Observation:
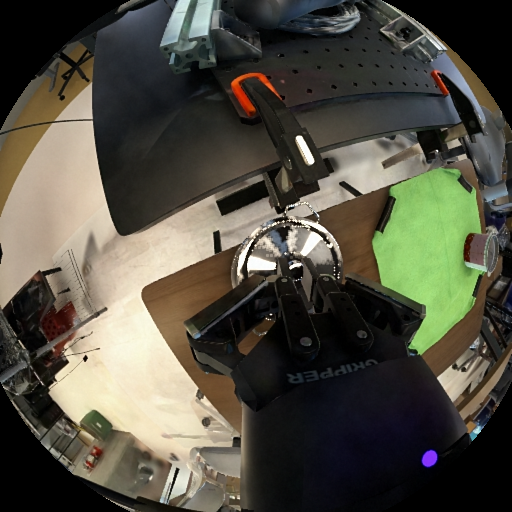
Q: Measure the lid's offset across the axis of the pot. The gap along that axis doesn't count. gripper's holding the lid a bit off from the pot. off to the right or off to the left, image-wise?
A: to the right
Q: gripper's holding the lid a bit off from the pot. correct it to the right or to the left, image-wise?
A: to the left
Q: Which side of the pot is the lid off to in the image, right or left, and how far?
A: Right, 7.5 mm
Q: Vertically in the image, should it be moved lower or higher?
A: Lower
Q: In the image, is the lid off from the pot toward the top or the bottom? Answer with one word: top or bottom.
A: top
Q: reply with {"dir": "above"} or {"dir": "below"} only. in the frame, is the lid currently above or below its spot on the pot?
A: {"dir": "above"}
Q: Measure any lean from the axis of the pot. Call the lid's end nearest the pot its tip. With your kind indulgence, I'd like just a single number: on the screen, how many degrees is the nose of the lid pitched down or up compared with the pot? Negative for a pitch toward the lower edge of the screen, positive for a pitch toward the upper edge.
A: -10.7°
